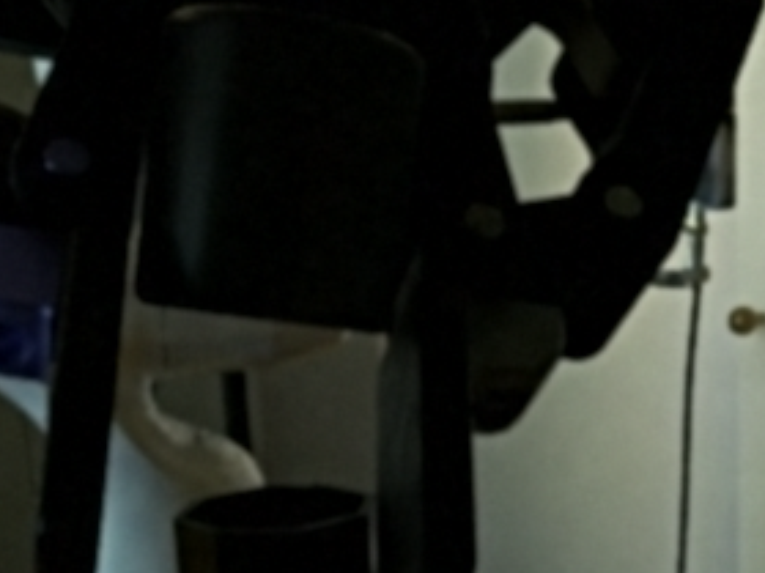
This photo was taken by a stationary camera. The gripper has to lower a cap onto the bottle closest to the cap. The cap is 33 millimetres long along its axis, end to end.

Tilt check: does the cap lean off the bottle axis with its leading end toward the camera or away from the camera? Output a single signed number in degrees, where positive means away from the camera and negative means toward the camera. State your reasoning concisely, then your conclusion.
If it were straight, the cap would be seen about 84° from end-on
It's seen about 90° from end-on
Its top leans 90 - 84 = 6° away from the camera, so its leading end points toward the camera
So: -6

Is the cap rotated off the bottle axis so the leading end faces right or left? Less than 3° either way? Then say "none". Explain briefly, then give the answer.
Leading end at (263, 319)
30 mm back along its center line: (292, 63)
If it were straight, that would be at (243, 57)
The difference has a component of 49.3 px right
At about 8.69 px/mm, that's 49.3 / 8.69 = 5.7 mm
Its top leans asin(5.7 / 30) = 11° that way, so its leading end points left
So: left

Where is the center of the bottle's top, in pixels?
(278, 506)

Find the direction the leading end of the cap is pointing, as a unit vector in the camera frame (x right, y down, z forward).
[-0.13, 0.99, 0.11]

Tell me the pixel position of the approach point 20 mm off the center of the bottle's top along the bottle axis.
(265, 345)

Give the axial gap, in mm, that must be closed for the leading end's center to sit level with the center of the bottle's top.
23.1 mm

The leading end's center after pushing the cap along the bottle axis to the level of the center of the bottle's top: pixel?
(278, 506)
